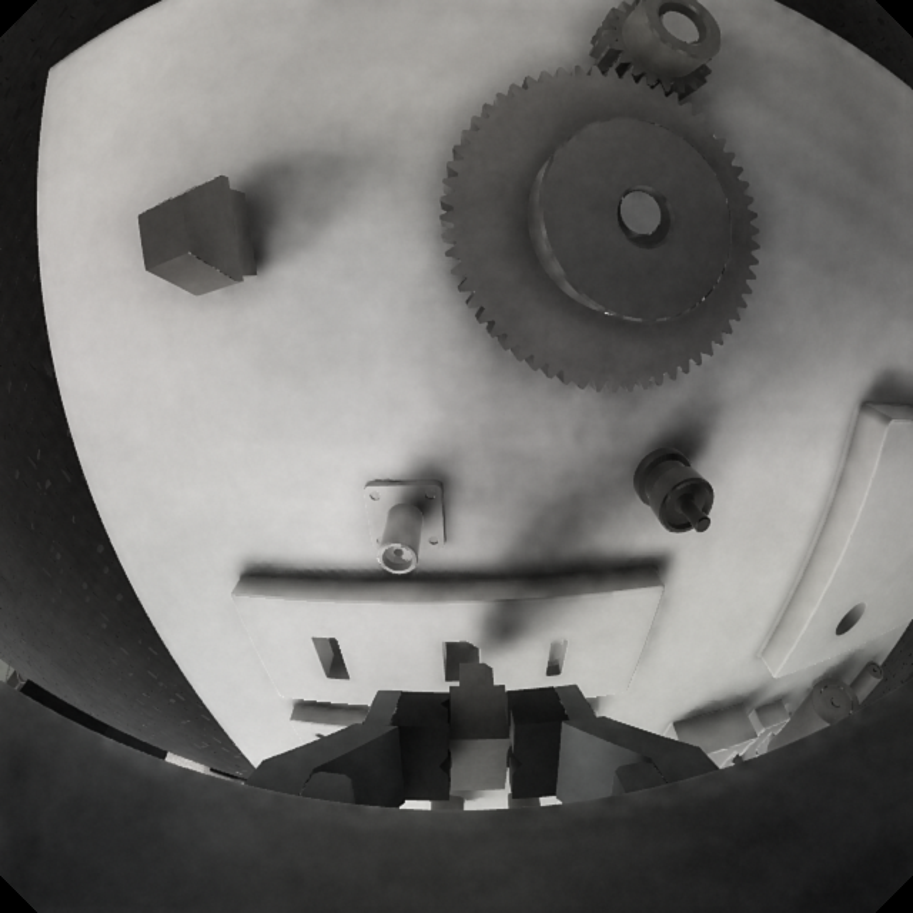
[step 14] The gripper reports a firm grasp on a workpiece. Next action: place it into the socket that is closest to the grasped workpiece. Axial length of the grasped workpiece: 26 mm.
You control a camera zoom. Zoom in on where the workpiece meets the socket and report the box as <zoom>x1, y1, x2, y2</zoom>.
<zoom>330, 550, 560, 780</zoom>
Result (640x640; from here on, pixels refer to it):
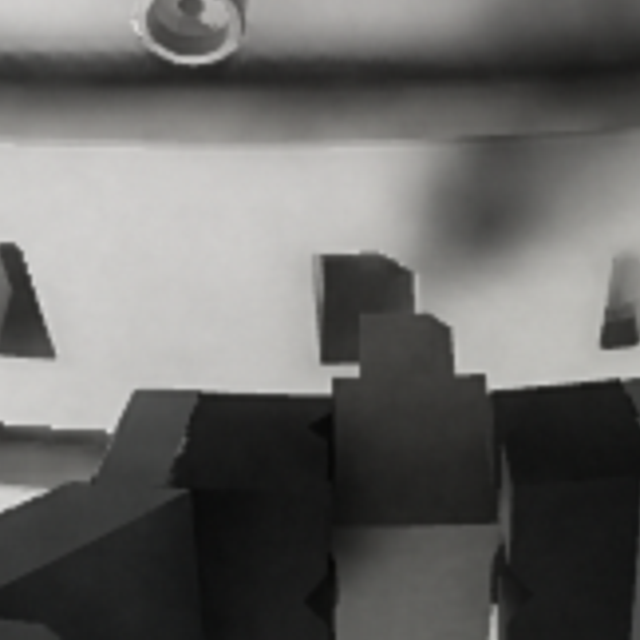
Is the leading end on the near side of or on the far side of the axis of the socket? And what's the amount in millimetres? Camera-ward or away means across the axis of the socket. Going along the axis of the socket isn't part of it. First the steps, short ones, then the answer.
Leading end at (405, 376), socket at (366, 312)
Gap along the axis ≈ 10.9 mm
Pushed straight in, it lands at (401, 287)
Its miss has a component of 23.9 px to the near side
Scale that way ≈ 6.08 px/mm
Offset = 23.9 / 6.08 = 3.9 mm
Answer: 3.9 mm to the near side
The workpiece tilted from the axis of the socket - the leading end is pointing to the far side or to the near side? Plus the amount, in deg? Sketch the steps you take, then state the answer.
If it were straight, the workpiece would be seen about 55° from end-on
It's seen about 46° from end-on
Its back end leans 55 - 46 = 9° to the near side, so its leading end points to the far side
Answer: 9° to the far side
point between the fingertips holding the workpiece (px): (411, 462)
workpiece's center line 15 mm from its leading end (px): (409, 499)
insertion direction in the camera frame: [0.00, -0.41, 0.91]
